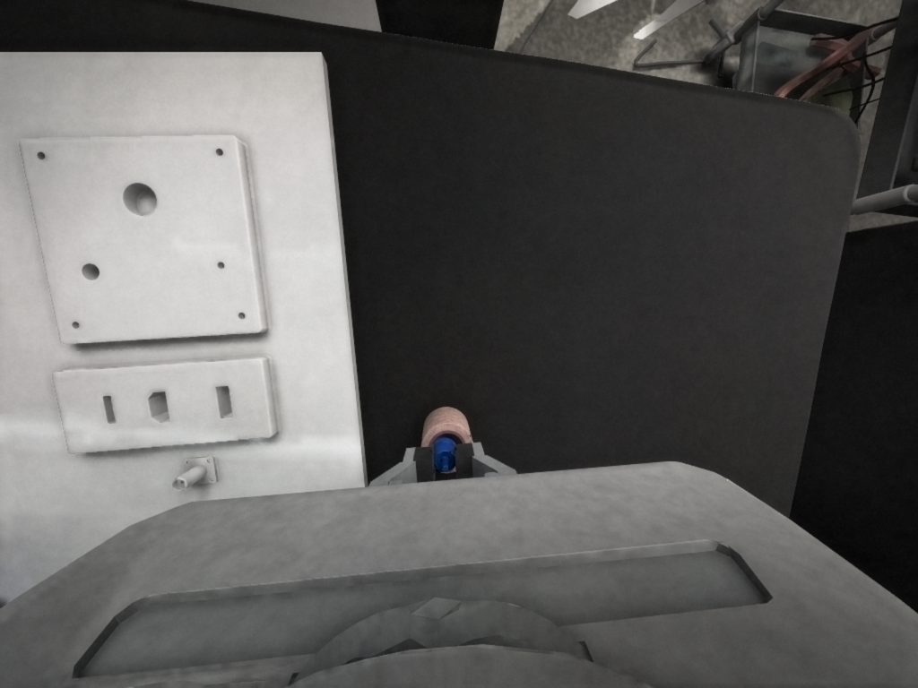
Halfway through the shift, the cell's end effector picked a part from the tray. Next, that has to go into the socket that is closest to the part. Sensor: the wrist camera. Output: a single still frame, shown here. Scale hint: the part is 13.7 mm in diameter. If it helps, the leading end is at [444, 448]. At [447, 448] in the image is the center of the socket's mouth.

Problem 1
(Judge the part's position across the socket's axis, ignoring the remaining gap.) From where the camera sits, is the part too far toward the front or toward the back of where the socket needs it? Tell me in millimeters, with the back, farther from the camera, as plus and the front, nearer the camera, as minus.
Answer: -2 mm

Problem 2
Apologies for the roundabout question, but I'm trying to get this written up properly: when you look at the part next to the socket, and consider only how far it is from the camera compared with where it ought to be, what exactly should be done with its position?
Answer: Move it farther from the camera

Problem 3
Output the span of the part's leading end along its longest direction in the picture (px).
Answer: 24 px

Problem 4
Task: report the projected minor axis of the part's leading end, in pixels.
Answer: 22 px

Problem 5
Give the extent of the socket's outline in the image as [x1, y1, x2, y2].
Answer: [431, 433, 463, 463]

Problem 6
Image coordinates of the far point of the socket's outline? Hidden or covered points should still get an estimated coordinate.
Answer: [448, 463]

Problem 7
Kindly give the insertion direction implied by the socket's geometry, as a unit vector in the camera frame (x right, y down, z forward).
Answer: [-0.07, -0.10, 0.99]

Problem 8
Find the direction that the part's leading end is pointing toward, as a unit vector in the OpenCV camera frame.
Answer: [-0.06, -0.13, 0.99]

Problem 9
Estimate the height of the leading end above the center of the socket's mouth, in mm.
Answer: 4 mm

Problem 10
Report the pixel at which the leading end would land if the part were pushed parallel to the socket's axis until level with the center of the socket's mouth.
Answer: [444, 445]
